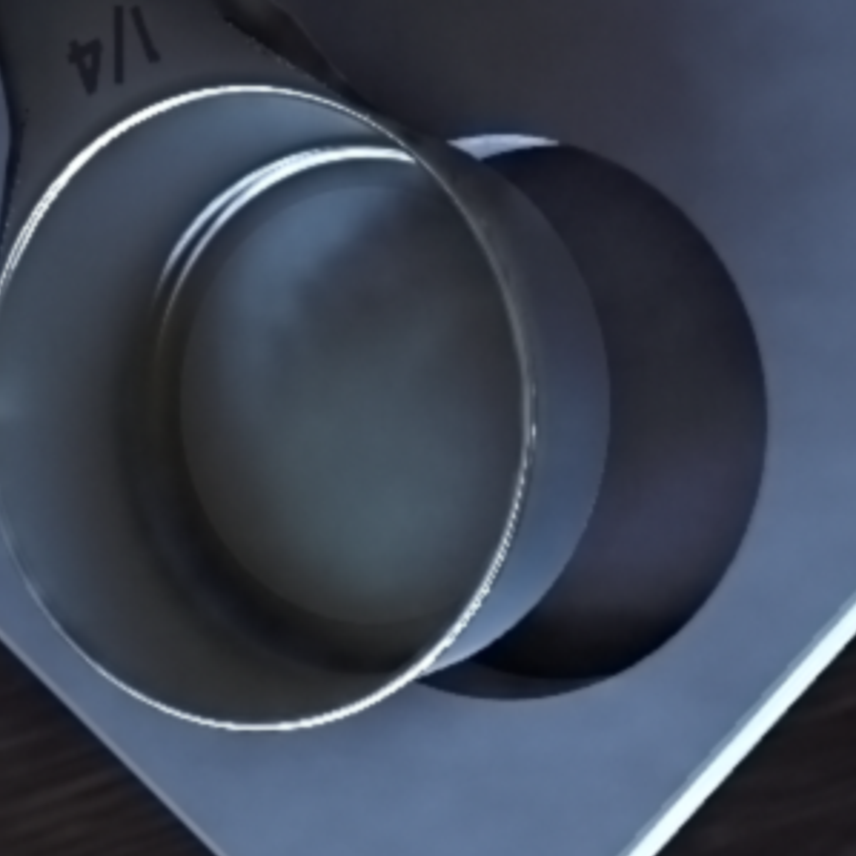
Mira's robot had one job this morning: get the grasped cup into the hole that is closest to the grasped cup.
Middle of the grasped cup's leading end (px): (367, 408)
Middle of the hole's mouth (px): (495, 423)
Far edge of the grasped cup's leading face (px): (142, 431)
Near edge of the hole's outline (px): (766, 397)
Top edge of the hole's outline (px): (469, 137)
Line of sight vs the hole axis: 21.1°
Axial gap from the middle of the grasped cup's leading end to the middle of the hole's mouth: 10.3 mm
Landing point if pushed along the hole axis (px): (407, 404)
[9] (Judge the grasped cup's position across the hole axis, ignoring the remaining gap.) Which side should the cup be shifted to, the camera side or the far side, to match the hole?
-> The camera side, 9.7 mm.
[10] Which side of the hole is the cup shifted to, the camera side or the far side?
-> The far side, 9.7 mm.
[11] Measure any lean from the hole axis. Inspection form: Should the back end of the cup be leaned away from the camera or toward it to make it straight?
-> The back end should be leaned 4.1° toward the camera.
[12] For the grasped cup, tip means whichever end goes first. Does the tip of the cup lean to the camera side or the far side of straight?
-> It leans to the camera side, by 4.1°.
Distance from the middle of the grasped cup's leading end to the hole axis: 10.1 mm
